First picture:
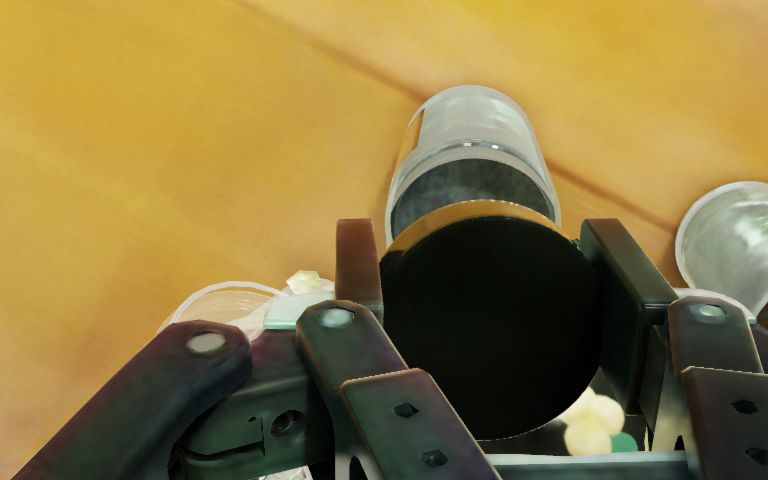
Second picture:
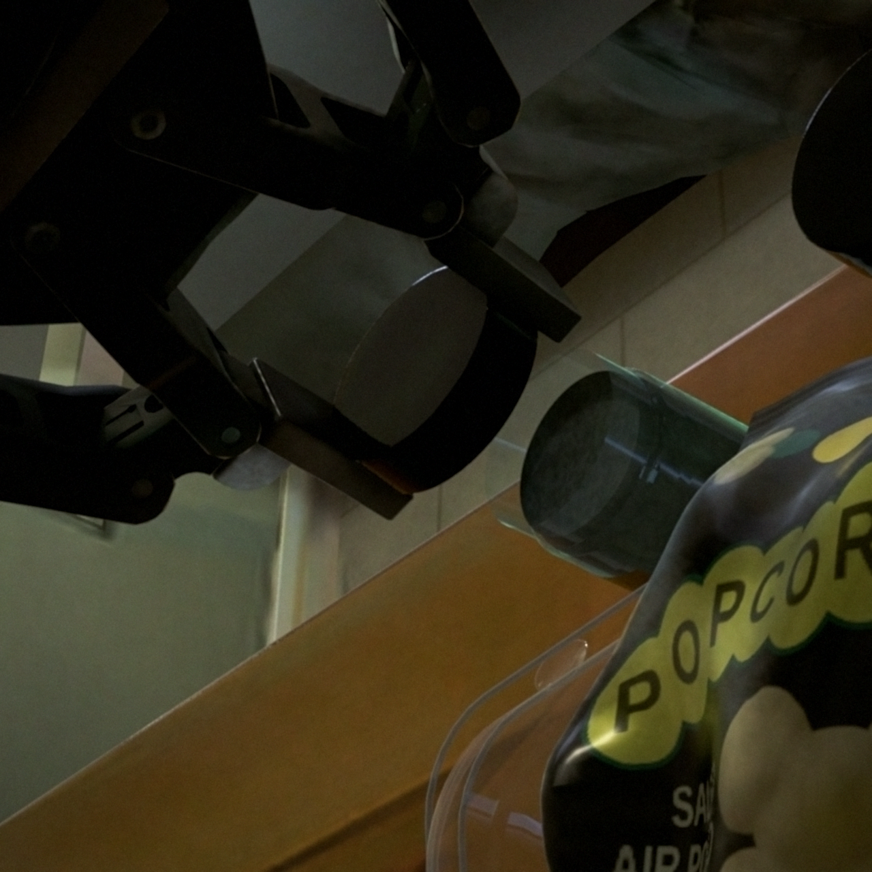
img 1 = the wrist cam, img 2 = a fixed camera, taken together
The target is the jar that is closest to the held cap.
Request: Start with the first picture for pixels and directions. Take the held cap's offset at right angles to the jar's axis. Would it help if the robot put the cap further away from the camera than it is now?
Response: No

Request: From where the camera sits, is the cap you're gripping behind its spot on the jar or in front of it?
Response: Behind

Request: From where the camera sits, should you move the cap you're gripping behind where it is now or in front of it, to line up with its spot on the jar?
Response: In front

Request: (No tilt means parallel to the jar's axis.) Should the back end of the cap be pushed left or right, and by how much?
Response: Left, 8°

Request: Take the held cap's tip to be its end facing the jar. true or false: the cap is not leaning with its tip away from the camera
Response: false

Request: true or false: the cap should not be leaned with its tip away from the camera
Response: true

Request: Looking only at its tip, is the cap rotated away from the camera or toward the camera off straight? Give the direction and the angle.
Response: Away from the camera, 3°

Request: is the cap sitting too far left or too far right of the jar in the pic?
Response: too far right
